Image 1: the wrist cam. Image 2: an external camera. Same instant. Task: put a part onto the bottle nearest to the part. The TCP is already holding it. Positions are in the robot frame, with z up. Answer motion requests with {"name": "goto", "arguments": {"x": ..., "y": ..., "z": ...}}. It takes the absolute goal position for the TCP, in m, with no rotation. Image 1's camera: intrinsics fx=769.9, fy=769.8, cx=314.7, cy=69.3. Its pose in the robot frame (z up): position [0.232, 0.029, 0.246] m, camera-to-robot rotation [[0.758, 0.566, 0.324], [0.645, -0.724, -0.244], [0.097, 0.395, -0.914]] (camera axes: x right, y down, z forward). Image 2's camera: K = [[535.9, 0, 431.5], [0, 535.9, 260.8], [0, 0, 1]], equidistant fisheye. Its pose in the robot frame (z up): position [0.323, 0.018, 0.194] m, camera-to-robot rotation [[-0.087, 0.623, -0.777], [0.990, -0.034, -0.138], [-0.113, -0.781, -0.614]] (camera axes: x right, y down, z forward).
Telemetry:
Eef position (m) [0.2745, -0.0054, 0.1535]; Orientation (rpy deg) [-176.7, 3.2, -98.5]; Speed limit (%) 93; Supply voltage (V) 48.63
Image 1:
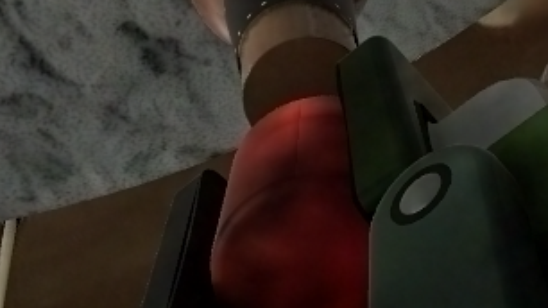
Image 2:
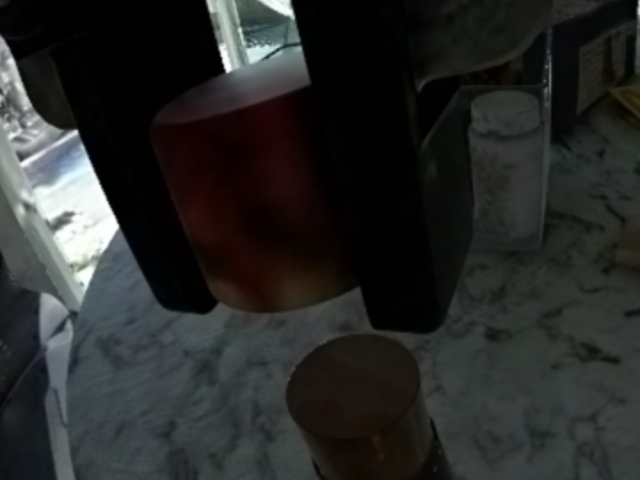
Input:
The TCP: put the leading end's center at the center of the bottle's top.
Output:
{"name": "goto", "arguments": {"x": 0.2742, "y": -0.0057, "z": 0.1271}}
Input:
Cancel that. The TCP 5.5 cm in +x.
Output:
{"name": "goto", "arguments": {"x": 0.3295, "y": -0.0054, "z": 0.1535}}
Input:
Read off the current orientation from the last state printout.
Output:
[-176.7, 3.2, -98.5]
